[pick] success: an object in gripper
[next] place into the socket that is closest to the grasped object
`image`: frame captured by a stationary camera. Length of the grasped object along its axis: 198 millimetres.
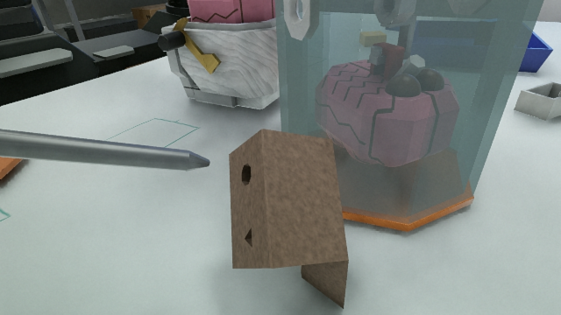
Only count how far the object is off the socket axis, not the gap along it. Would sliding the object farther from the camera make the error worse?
Yes
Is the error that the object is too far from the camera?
Yes
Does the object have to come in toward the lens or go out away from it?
in
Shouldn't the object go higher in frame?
No
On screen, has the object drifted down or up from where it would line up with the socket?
Up
